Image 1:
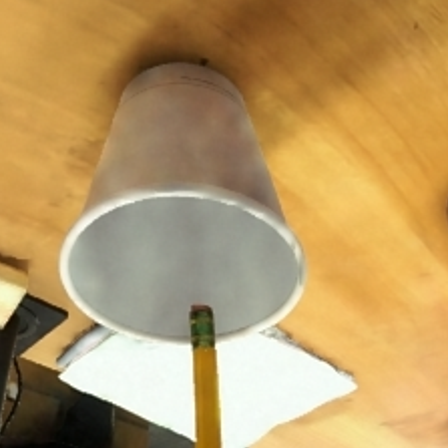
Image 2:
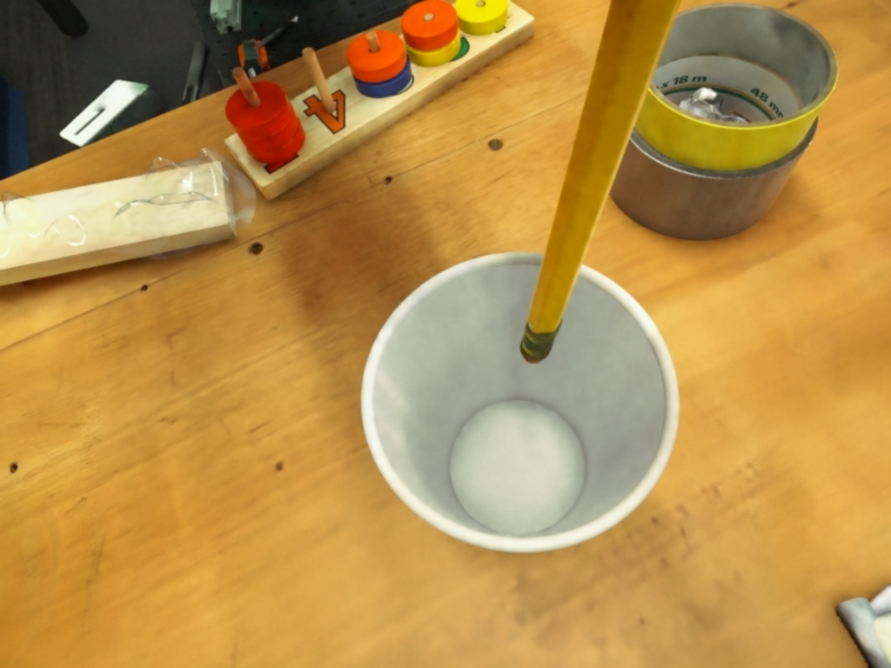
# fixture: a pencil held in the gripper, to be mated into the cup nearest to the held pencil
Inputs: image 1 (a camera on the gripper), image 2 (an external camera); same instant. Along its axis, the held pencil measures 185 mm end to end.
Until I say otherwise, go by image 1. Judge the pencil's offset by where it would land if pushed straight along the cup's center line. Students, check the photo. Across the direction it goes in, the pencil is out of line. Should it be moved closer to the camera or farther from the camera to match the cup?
Closer
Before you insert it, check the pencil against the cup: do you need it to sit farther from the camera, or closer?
Closer
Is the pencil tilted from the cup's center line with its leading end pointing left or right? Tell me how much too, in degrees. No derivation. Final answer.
4° left
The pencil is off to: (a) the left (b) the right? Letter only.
b
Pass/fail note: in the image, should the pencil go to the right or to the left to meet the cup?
To the left
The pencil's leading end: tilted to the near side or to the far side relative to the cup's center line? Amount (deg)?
6° to the near side
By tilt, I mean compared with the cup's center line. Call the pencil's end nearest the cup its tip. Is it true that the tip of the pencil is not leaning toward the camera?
No
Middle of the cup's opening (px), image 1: (182, 280)
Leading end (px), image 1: (200, 305)
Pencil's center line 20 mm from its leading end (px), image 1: (204, 355)
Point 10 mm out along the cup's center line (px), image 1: (181, 302)
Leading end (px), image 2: (534, 353)
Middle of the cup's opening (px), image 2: (514, 382)
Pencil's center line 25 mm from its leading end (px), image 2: (549, 307)
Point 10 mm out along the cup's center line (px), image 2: (513, 368)
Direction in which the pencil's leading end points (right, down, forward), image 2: [0.00, 0.46, 0.89]
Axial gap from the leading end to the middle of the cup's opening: 8.2 mm
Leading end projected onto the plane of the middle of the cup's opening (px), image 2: (533, 365)
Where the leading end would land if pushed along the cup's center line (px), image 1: (201, 287)
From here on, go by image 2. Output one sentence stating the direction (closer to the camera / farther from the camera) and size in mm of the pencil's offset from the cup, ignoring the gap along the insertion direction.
The pencil is 5.2 mm farther from the camera.
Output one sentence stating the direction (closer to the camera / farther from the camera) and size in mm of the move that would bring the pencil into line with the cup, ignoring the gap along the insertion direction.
Move it 5.2 mm closer to the camera.
